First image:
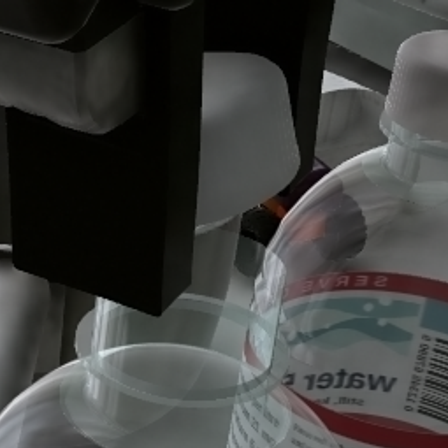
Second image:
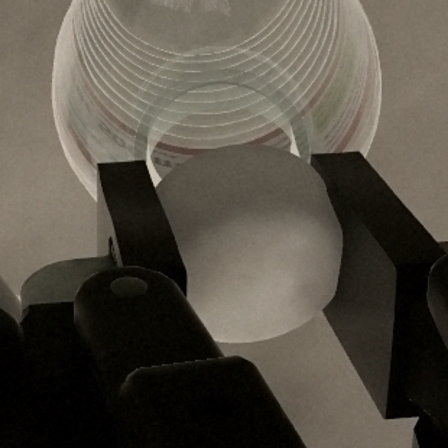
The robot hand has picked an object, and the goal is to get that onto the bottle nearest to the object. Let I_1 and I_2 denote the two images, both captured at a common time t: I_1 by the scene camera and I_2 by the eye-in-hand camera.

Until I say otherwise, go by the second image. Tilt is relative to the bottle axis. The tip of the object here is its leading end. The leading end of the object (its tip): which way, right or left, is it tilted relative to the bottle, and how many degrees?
Left, 6°

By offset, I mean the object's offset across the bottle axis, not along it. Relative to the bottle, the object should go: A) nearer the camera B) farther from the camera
A

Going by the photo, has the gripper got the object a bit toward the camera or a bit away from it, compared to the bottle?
A bit away from the camera, 2.0 mm.

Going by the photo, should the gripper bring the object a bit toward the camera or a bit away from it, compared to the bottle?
A bit toward the camera, 2.0 mm.

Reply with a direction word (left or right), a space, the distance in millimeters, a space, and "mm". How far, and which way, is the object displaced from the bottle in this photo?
right 0.7 mm

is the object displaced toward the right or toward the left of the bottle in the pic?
toward the right

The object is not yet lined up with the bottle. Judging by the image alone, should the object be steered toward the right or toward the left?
Toward the left

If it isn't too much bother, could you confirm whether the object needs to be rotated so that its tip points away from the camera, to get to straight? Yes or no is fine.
Yes

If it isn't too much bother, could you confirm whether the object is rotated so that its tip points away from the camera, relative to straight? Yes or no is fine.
No

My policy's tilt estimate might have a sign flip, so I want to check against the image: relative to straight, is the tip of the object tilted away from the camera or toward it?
The tip is tilted toward the camera.
